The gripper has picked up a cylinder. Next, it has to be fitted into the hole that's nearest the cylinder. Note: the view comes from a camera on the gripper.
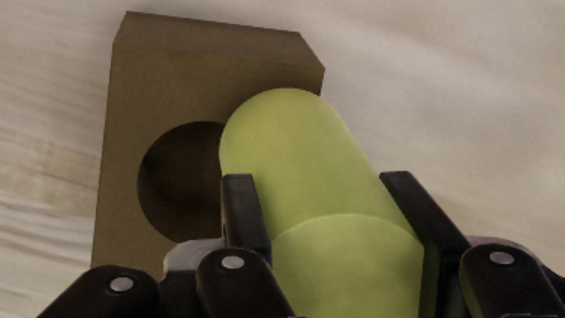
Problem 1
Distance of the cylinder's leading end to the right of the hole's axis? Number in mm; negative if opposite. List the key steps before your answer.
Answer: Leading end at [283, 150], hole at [204, 186]
Gap along the axis ≈ 3.3 mm
Pushed straight in, it lands at [281, 146]
Its miss has a component of 83.3 px to the right
Scale that way ≈ 3.36 px/mm
Offset = 83.3 / 3.36 = 24.8 mm
Final answer: 24.8
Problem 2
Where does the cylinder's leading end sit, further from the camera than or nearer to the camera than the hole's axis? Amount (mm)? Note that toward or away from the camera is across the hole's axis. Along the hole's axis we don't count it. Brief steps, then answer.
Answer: Leading end at [283, 150], hole at [204, 186]
Gap along the axis ≈ 3.3 mm
Pushed straight in, it lands at [281, 146]
Its miss has a component of 25.4 px nearer to the camera
Scale that way ≈ 3.1 px/mm
Offset = 25.4 / 3.1 = 8.2 mm
Final answer: Nearer, 8.2 mm
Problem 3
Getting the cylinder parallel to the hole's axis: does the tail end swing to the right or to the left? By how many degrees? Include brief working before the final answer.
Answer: Leading end at [283, 150]
50 mm back along its center line: [314, 235]
If it were straight, that would be at [312, 232]
The difference has a component of 1.4 px to the right
At about 4.49 px/mm, that's 1.4 / 4.49 = 0.3 mm
Its tail end leans asin(0.3 / 50) = 0° that way
Final answer: 0°
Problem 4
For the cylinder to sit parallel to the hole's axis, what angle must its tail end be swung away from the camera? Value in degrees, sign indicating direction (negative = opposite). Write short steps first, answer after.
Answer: Leading end at [283, 150]
50 mm back along its center line: [314, 235]
If it were straight, that would be at [312, 232]
The difference has a component of 3.5 px further from the camera
At about 3.98 px/mm, that's 3.5 / 3.98 = 0.9 mm
Its tail end leans asin(0.9 / 50) = 1° that way, so its leading end points nearer to the camera
Final answer: -1
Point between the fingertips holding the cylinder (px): [313, 210]
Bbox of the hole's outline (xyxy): [136, 121, 273, 248]
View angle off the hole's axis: 24°
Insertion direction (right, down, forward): [0.03, -0.30, 0.95]
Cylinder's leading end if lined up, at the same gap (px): [205, 191]
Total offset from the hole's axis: 26.1 mm
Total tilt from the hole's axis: 1°
